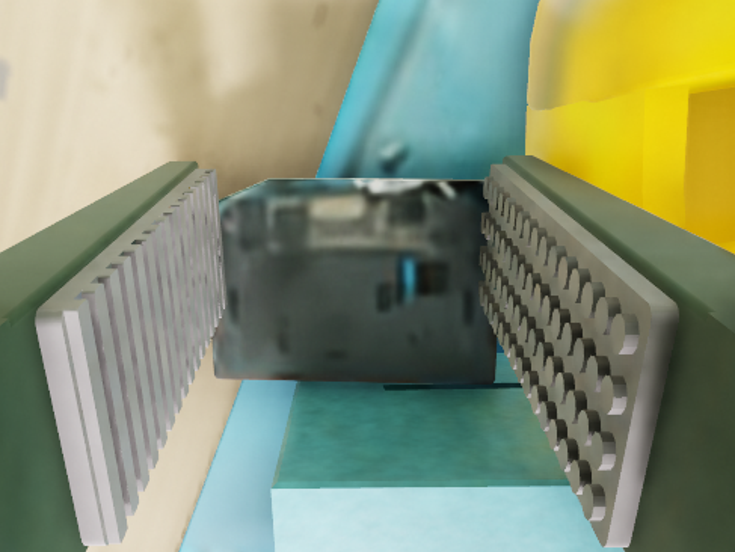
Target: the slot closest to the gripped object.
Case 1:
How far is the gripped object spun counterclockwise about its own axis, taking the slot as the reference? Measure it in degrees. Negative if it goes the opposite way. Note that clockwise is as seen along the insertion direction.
-6
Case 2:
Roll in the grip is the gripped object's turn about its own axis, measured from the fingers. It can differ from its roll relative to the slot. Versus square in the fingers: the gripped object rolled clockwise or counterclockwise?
clockwise
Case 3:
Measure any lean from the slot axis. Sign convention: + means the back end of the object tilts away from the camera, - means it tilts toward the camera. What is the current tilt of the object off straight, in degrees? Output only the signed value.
+6
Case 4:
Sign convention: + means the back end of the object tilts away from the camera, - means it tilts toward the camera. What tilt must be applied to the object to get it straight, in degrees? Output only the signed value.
-6
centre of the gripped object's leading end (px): x=350, y=381
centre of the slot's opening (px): x=531, y=385
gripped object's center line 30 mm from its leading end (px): x=348, y=197
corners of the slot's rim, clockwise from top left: x=382, y=384, x=678, y=379, x=685, y=385, x=383, y=390
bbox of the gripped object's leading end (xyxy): [212, 378, 495, 385]
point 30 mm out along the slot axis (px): x=545, y=196
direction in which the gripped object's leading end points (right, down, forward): [0.02, 0.96, 0.29]
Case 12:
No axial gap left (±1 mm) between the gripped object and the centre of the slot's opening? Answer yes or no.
yes
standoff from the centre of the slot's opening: 0.5 mm
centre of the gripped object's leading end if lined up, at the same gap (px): x=531, y=382
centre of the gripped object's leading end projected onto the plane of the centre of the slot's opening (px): x=350, y=384
